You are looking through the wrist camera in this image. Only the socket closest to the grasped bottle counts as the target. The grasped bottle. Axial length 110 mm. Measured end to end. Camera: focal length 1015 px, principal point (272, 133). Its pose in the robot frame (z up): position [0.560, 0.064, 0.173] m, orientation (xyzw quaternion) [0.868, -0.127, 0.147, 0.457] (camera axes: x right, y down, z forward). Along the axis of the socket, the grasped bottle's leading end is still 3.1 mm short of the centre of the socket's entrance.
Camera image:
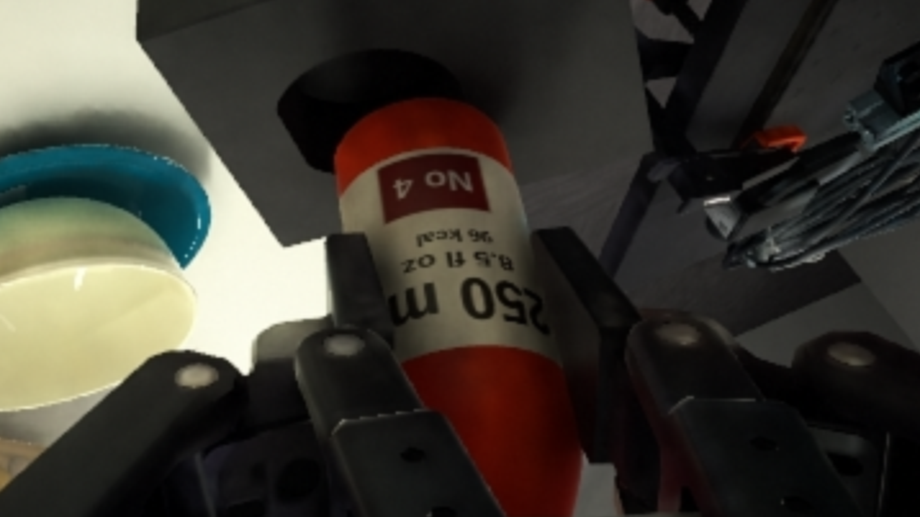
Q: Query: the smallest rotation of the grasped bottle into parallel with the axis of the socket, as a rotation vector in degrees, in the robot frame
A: [3, 0, 1]

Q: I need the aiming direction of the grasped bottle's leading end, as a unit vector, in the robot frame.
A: [0.31, -0.17, -0.94]

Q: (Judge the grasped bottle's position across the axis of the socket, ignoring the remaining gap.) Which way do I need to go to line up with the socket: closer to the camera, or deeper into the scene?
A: Closer to the camera.

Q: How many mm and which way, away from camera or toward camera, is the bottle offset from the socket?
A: 8 mm away from the camera.

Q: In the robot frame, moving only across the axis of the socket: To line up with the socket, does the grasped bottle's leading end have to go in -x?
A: yes

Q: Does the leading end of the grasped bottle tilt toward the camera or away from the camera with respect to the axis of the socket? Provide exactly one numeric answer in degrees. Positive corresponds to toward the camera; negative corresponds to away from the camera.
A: -3

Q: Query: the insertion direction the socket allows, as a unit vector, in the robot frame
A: [0.31, -0.11, -0.94]

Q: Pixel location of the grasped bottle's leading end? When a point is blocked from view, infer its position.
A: (416, 150)

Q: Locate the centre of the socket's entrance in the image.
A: (369, 117)

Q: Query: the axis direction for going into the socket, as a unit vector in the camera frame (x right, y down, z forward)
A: [-0.05, -0.76, 0.65]

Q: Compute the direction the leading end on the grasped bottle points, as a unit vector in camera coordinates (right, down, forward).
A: [-0.05, -0.72, 0.69]

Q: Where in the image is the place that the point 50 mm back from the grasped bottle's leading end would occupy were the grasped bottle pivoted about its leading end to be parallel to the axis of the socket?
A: (460, 392)

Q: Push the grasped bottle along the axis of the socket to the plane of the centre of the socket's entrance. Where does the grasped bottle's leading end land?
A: (413, 137)
